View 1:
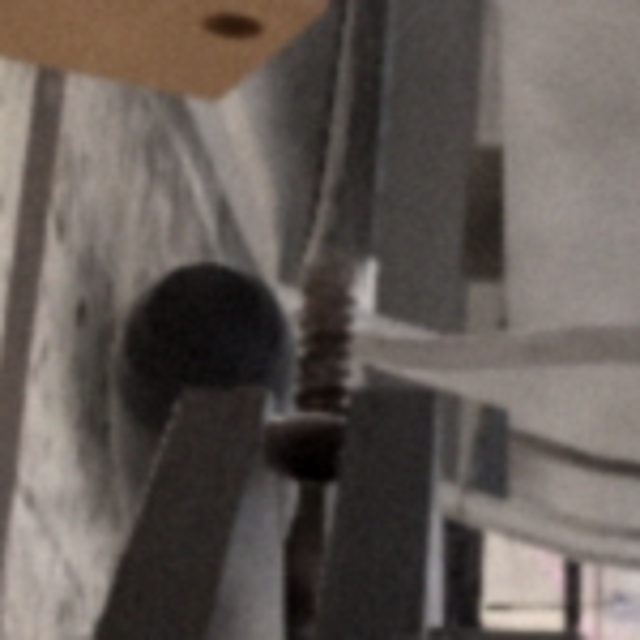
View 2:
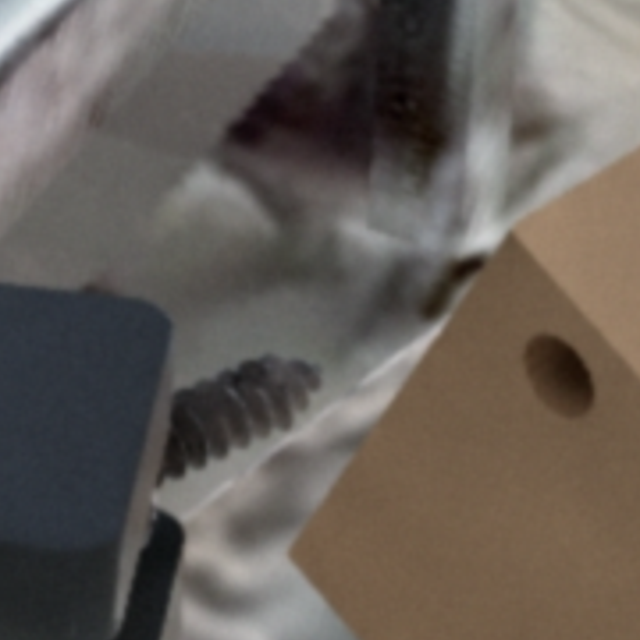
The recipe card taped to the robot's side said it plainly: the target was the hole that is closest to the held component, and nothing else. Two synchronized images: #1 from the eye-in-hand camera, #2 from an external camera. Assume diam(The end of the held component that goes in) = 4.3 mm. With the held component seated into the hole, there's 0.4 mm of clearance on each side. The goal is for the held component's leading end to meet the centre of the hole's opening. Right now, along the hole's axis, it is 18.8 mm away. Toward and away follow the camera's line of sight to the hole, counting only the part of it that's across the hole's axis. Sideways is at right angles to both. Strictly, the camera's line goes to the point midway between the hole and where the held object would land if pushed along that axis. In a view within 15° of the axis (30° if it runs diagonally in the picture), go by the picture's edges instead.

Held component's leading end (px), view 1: [331, 255]
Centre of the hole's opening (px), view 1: [232, 26]
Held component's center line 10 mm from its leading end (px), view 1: [321, 381]
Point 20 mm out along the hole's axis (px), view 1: [204, 266]
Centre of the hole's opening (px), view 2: [558, 376]
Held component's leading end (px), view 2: [316, 373]
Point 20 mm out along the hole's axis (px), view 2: [307, 536]
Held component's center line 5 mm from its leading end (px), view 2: [241, 407]
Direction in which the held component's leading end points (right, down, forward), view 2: [0.79, -0.33, 0.51]
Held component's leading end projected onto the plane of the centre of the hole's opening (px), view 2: [556, 226]
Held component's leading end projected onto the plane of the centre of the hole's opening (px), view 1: [351, 28]
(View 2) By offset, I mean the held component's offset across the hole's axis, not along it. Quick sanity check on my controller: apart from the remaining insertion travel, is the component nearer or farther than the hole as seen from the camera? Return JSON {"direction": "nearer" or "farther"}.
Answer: {"direction": "nearer"}
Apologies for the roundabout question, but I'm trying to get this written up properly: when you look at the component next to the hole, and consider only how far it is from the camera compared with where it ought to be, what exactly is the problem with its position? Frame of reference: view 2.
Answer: It's too close to the camera
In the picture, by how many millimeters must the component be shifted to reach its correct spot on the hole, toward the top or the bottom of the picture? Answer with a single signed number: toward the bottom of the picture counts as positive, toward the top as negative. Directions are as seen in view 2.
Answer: +7.0 mm
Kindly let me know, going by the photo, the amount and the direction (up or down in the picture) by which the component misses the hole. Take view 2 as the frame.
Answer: Up, 7.0 mm
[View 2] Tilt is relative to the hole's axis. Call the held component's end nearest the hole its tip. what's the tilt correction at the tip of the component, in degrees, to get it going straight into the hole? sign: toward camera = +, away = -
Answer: -4°
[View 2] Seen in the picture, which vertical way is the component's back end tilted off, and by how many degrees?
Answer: Up, 7°
